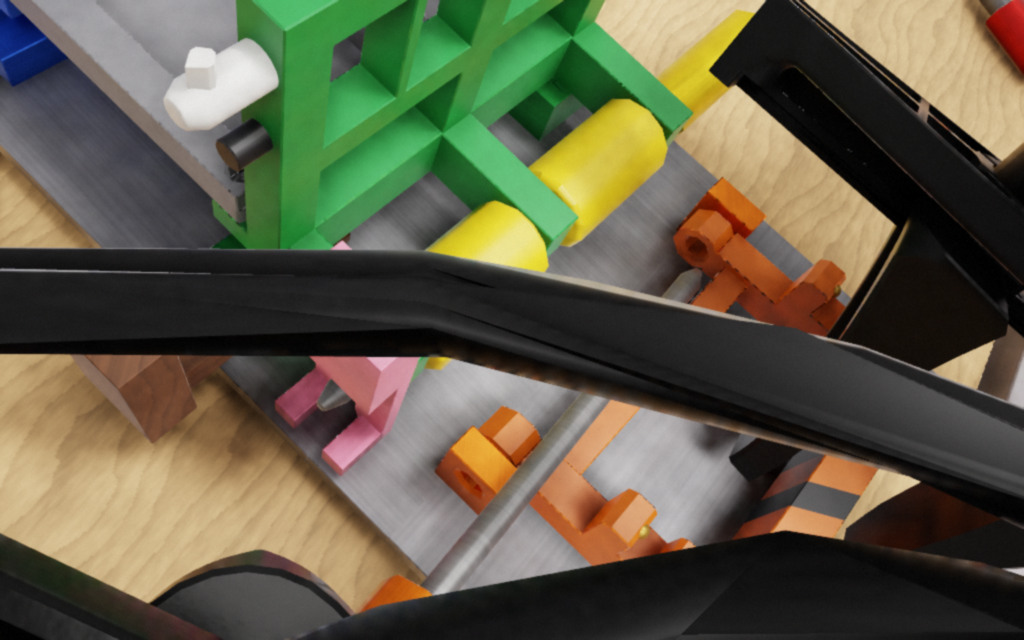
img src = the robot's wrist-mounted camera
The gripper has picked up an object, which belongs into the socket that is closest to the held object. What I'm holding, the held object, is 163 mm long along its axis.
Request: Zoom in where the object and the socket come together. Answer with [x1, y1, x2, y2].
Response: [640, 200, 790, 350]
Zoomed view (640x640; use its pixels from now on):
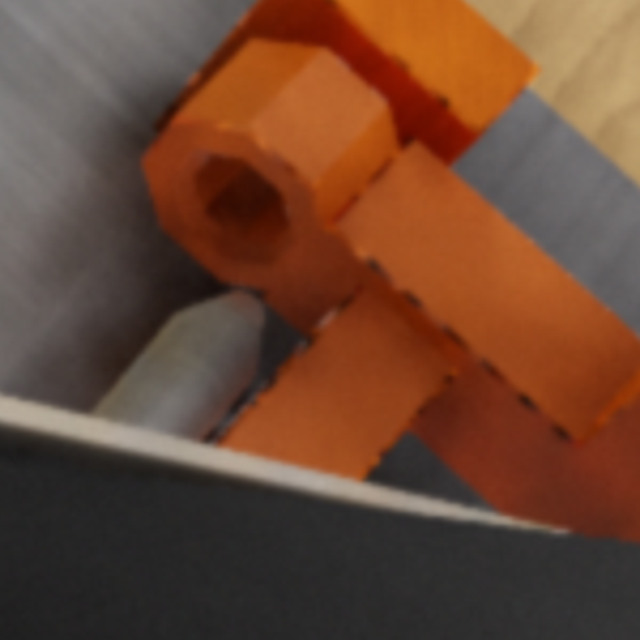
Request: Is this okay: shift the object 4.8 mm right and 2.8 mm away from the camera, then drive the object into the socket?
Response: No. That move goes the wrong way. Swing the object's back end 2° left and 12° away from the camera, pivoting on its leading end. Shift the object 4.8 mm left and 2.8 mm away from the camera. Then slide it straight in.
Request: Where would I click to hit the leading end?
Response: [245, 307]
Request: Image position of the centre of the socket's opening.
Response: [232, 207]
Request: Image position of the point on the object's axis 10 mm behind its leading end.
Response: [175, 393]
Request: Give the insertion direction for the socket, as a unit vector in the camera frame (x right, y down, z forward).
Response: [0.65, -0.61, 0.45]
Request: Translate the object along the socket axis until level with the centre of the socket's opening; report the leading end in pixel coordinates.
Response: [310, 238]
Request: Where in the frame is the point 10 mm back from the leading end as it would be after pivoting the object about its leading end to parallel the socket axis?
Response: [153, 405]
